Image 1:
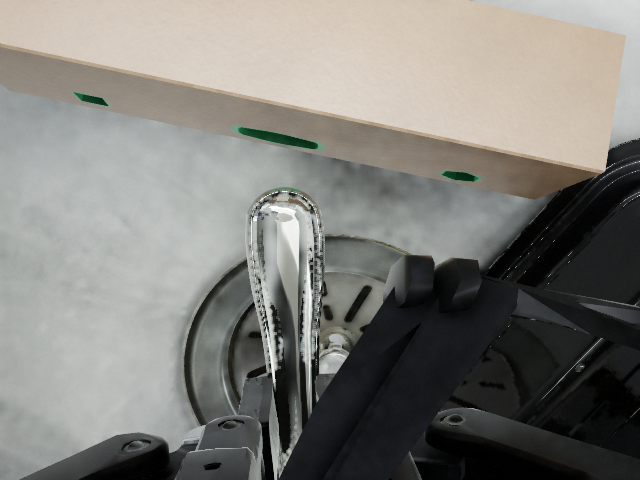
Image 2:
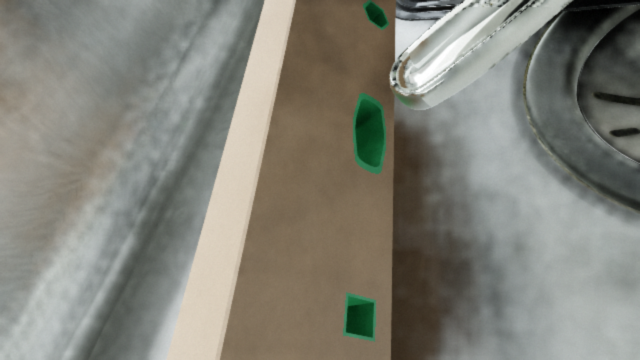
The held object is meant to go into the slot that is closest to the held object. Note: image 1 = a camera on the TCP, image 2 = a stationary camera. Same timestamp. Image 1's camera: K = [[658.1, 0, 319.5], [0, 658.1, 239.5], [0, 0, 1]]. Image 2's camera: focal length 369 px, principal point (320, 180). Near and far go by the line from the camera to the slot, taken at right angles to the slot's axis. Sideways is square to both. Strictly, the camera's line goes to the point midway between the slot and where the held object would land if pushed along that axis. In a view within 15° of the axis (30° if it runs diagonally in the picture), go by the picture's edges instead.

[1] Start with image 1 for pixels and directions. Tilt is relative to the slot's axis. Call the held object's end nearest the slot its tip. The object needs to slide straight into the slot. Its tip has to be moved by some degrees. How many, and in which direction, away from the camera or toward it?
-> 9 degrees, away from the camera.

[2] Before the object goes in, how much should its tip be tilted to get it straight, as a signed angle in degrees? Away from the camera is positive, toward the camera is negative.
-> +9°

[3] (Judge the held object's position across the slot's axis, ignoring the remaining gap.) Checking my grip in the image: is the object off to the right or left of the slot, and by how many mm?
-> Right, 3.6 mm

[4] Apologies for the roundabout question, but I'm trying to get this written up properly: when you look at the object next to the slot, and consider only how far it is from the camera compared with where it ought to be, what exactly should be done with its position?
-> Move it farther from the camera

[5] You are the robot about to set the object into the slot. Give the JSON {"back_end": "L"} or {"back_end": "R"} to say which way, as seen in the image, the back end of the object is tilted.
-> {"back_end": "R"}

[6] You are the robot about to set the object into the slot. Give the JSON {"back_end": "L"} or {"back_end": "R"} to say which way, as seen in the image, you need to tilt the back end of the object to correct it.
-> {"back_end": "L"}

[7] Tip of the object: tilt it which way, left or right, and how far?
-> 15° to the right
